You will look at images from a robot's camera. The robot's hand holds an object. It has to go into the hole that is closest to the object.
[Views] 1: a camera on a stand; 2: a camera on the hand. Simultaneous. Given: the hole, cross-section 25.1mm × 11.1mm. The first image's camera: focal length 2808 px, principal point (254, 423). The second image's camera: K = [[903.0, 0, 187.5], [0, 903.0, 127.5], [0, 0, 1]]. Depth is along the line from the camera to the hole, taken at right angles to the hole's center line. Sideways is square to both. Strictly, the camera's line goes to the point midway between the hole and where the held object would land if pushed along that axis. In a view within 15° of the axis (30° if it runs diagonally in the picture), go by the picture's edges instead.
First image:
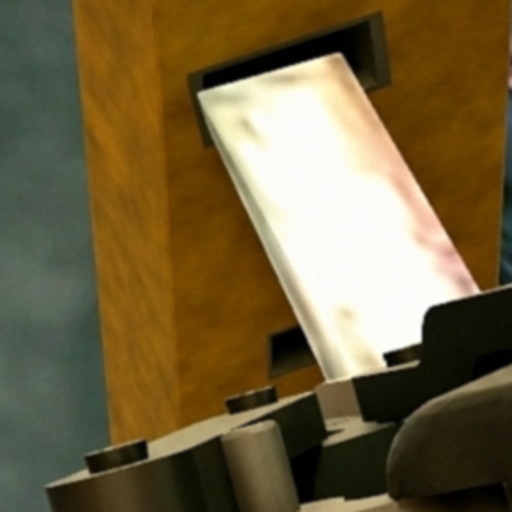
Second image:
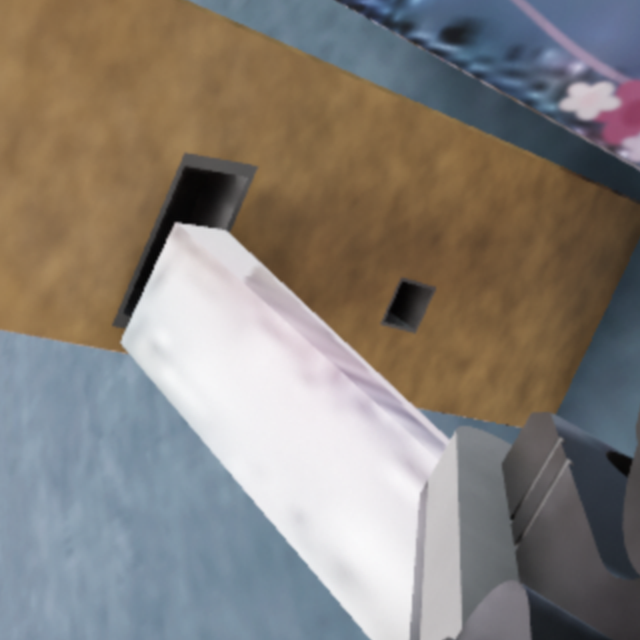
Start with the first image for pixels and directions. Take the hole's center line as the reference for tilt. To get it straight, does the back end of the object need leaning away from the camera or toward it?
Toward the camera
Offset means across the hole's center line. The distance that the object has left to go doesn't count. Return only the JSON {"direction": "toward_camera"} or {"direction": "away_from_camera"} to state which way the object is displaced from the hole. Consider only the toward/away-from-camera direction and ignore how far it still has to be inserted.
{"direction": "toward_camera"}
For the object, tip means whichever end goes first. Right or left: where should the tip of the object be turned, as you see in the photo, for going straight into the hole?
left
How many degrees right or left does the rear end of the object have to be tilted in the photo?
8° right.
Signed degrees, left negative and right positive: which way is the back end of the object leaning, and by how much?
-8°
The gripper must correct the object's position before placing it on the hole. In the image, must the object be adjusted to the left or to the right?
To the right
